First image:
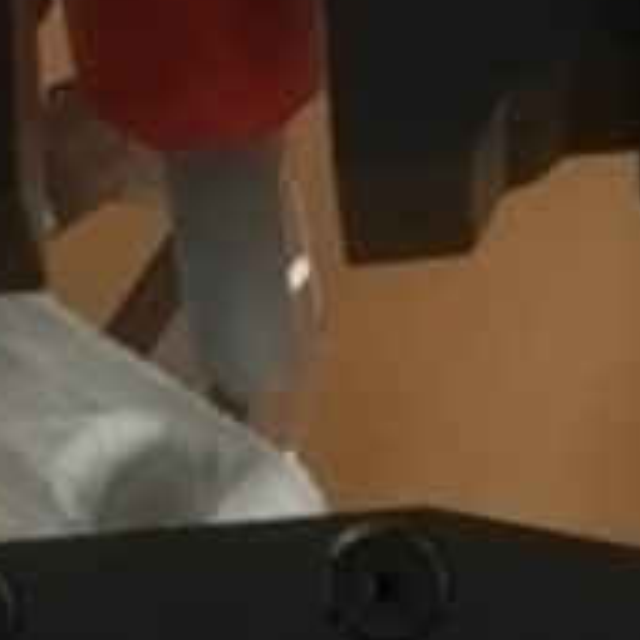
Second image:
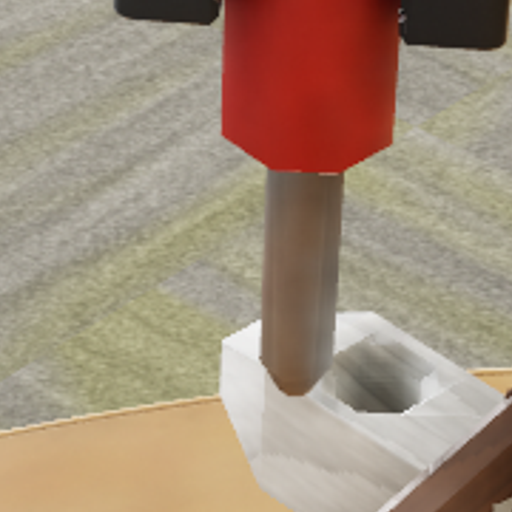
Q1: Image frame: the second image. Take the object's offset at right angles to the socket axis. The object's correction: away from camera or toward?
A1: Away from the camera.
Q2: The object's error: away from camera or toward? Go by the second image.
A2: Toward the camera.
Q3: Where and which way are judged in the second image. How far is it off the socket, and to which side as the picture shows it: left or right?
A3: 6.9 mm to the left
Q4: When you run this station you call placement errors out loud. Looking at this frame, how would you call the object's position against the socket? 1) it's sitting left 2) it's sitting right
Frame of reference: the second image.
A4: 1
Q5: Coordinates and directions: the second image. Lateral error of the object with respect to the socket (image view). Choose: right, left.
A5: Left
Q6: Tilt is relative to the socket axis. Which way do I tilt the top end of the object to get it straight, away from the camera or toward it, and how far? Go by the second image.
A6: Away from the camera, 4 degrees
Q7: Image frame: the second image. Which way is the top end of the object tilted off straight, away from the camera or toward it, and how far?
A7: Toward the camera, 4 degrees
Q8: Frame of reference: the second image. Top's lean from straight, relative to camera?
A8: 4° toward the camera.
